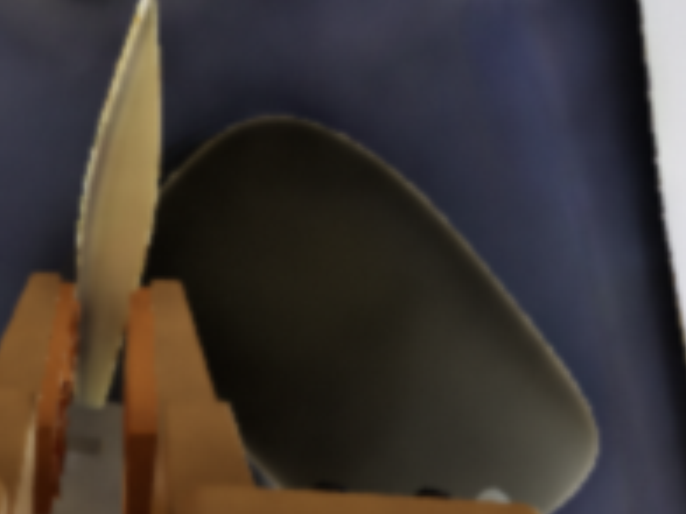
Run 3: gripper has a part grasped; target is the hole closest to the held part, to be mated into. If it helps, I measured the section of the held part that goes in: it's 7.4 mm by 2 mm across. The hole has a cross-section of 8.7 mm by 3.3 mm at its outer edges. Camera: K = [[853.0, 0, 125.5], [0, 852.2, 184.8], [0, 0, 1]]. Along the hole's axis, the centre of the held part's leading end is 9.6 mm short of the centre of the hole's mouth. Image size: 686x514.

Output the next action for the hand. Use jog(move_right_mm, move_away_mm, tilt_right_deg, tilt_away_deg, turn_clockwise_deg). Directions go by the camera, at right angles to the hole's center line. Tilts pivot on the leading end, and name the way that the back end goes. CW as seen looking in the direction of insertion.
jog(-0.9, -0.1, 0, -5, 7)

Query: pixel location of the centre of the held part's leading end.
x=89, y=404

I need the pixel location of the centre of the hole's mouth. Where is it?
x=77, y=444

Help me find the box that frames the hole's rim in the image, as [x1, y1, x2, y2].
[49, 432, 105, 456]

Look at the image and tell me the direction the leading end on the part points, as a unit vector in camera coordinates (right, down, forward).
[-0.13, 0.86, 0.49]

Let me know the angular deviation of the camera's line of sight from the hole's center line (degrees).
38°

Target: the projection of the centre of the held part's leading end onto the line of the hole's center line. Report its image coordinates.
x=83, y=404

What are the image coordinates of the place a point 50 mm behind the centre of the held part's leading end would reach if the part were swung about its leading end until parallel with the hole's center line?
x=131, y=126
